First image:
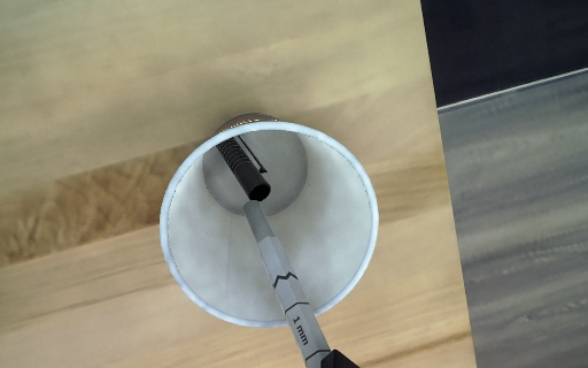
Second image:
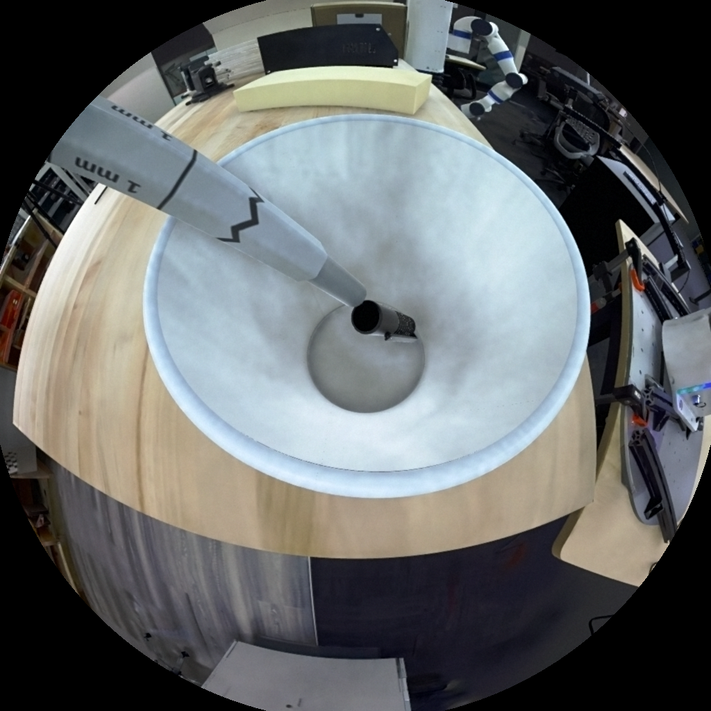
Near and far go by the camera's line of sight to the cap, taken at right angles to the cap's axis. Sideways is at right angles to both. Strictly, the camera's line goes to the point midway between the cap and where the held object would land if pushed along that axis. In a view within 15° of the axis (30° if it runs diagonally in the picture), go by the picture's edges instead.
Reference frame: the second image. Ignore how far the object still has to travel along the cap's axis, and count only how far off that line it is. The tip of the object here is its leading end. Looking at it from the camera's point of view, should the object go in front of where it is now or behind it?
front

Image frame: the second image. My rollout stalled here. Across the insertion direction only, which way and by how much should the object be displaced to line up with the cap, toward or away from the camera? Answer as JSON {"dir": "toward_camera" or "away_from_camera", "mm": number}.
{"dir": "toward_camera", "mm": 3.8}

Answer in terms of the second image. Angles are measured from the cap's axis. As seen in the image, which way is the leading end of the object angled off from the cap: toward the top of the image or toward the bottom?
bottom

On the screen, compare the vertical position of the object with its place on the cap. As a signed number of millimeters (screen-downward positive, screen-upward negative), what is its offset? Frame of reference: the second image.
-6.3 mm

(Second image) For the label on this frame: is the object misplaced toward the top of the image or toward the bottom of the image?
Top
